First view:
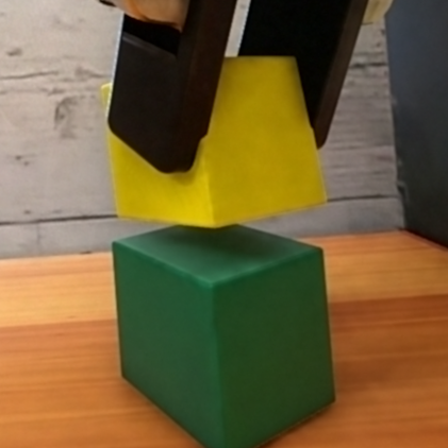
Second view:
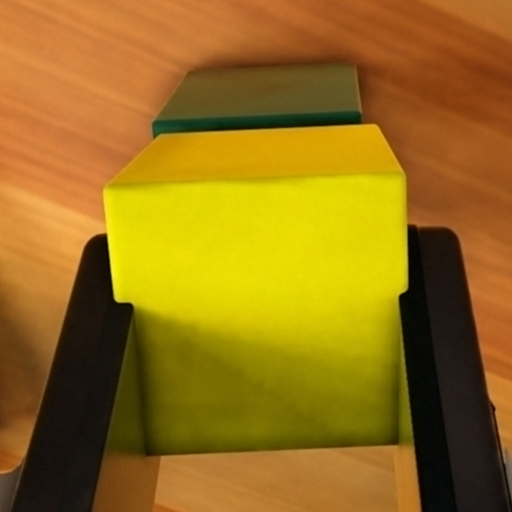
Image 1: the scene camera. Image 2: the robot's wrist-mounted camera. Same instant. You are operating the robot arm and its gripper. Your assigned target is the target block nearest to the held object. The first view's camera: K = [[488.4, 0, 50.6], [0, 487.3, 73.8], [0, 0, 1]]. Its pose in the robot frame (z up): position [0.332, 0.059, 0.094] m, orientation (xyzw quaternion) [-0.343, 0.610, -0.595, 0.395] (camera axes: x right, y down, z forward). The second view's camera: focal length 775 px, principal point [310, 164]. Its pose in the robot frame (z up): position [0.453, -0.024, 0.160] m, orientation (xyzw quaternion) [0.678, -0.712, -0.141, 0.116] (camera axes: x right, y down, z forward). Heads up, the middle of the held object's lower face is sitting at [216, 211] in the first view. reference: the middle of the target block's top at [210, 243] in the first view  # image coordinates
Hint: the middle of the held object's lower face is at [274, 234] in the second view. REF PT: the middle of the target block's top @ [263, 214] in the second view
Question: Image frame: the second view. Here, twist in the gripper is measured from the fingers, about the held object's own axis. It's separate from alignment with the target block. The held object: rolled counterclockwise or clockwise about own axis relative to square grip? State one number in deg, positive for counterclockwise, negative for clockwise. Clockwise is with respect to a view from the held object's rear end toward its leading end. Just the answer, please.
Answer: 1
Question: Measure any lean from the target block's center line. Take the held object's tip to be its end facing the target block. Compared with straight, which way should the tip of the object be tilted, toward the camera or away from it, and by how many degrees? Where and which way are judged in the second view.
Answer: Toward the camera, 9°
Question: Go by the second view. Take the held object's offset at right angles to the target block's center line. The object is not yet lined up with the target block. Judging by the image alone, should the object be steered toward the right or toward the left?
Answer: Toward the left
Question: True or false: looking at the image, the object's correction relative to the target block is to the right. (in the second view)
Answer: False
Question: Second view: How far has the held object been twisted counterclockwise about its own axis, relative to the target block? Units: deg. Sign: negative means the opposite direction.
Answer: 0
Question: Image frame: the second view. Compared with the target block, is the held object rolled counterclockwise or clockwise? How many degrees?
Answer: 0 deg
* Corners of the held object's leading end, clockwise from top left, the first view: [116, 218], [217, 200], [329, 204], [214, 228]
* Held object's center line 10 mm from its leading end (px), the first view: [208, 162]
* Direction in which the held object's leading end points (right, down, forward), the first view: [0.10, 0.98, -0.17]
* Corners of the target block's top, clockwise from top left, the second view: [148, 121], [363, 111], [369, 300], [173, 306]
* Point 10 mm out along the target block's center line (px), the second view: [257, 246]
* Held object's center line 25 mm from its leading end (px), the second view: [264, 305]
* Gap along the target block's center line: 6 mm
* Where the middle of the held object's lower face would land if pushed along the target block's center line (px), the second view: [277, 215]
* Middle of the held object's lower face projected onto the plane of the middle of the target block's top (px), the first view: [218, 241]
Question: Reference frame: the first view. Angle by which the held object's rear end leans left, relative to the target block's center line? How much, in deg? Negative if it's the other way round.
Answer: 4
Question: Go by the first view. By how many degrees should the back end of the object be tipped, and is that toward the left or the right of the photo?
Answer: 4°, toward the right.
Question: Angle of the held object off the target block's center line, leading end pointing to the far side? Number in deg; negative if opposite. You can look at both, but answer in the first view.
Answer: -8
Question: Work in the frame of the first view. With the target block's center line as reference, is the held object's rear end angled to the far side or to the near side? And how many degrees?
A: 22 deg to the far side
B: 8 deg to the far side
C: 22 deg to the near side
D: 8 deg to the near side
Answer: B
